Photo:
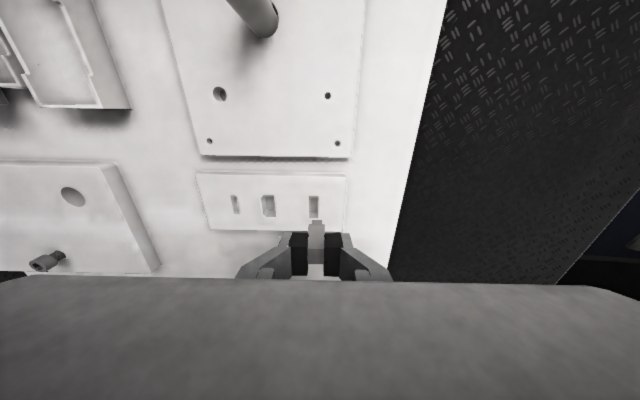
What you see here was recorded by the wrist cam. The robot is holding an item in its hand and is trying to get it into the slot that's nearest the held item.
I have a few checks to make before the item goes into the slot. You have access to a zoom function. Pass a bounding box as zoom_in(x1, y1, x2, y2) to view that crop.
zoom_in(280, 170, 400, 290)
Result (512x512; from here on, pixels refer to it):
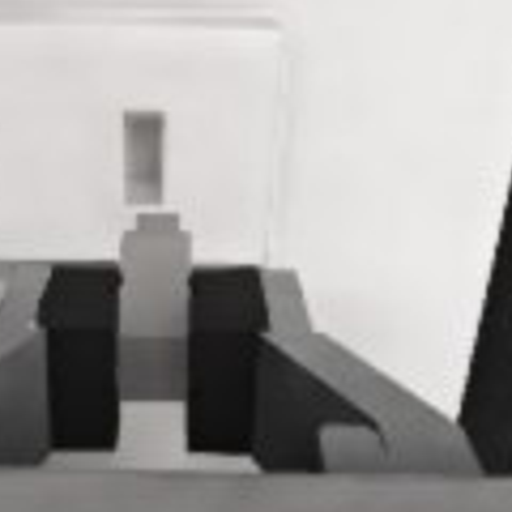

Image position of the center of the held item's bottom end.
[157, 267]

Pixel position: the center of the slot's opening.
[143, 160]

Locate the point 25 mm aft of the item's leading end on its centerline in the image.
[153, 366]

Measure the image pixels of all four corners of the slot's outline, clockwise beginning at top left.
[122, 110], [164, 111], [163, 206], [123, 205]

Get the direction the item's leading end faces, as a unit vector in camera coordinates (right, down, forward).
[0.01, -0.33, 0.94]

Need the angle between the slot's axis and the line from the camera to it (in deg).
27.7°

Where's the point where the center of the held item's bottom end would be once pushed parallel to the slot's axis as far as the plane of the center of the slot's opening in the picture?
[162, 160]

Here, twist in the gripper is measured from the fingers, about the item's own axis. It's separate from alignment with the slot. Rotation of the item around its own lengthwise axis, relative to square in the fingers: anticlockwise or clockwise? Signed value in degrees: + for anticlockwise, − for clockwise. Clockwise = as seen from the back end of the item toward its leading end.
0.4

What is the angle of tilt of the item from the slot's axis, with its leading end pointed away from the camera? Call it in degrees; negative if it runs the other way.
6.1

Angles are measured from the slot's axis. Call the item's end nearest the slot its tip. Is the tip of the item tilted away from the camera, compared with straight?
Yes
